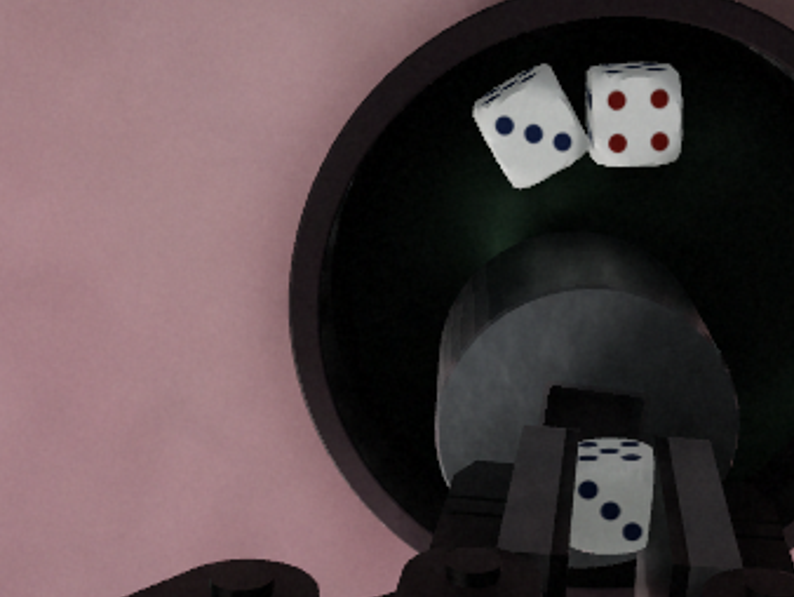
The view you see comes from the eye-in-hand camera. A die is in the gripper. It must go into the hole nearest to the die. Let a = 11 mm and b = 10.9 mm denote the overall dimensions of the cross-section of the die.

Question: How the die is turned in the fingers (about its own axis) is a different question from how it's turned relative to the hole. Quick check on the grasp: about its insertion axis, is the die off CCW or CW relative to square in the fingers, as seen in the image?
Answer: CCW
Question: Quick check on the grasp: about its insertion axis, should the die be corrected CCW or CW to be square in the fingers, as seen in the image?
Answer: CW
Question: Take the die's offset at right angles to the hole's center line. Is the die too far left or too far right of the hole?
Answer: right
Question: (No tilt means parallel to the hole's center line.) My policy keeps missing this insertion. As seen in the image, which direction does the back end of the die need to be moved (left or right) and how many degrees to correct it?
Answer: Right, 4 degrees
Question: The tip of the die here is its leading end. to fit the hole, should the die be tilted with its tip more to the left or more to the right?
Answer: left
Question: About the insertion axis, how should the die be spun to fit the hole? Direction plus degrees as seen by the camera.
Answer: CW 11°
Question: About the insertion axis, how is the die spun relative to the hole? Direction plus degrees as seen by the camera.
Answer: CCW 11°
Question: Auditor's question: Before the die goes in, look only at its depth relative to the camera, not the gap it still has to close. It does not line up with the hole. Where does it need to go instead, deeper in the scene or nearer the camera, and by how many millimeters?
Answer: Nearer the camera, 5.3 mm
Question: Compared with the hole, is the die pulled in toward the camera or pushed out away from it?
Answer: Pushed out
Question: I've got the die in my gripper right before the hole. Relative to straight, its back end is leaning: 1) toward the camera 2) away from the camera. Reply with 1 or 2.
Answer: 1
